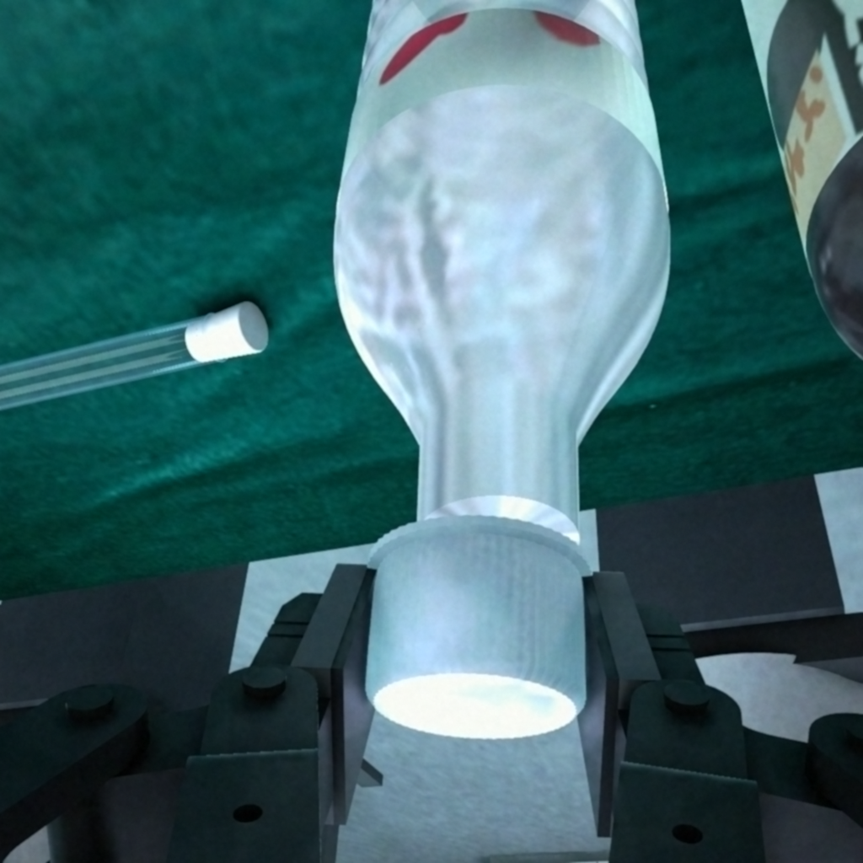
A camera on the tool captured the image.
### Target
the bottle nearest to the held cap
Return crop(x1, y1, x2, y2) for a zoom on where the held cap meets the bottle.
crop(340, 410, 730, 800)
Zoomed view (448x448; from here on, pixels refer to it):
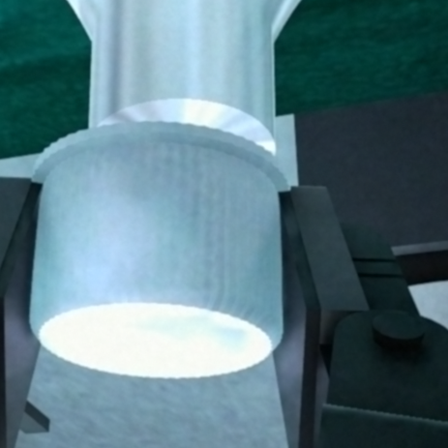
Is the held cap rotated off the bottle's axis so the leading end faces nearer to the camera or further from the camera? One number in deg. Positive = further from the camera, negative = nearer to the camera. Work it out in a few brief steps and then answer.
Leading end at [160, 182]
20 mm back along its center line: [155, 327]
If it were straight, that would be at [157, 323]
The difference has a component of 4.4 px further from the camera
At about 3.18 px/mm, that's 4.4 / 3.18 = 1.4 mm
Its tail end leans asin(1.4 / 20) = 4° that way, so its leading end points nearer to the camera
=> -4
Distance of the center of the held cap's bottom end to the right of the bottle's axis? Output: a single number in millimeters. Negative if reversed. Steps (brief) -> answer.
Leading end at [160, 182], bottle at [181, 152]
Gap along the axis ≈ 5.7 mm
Pushed straight on, it lands at [161, 146]
Its miss has a component of 20.4 px to the left
Scale that way ≈ 7.22 px/mm
Offset = 20.4 / 7.22 = 2.8 mm
=> -2.8
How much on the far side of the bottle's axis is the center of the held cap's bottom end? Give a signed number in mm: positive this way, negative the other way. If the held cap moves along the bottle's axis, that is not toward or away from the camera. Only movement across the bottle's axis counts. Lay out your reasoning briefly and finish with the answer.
Leading end at [160, 182], bottle at [181, 152]
Gap along the axis ≈ 5.7 mm
Pushed straight on, it lands at [161, 146]
Its miss has a component of 5.9 px nearer to the camera
Scale that way ≈ 3.76 px/mm
Offset = 5.9 / 3.76 = 1.6 mm
=> -1.6
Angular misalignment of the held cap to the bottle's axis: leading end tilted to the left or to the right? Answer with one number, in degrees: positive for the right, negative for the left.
1
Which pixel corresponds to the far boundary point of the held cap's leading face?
[160, 233]
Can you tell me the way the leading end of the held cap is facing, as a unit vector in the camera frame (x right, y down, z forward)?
[0.06, -0.83, 0.55]
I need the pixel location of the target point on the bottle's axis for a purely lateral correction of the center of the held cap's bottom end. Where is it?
[181, 188]
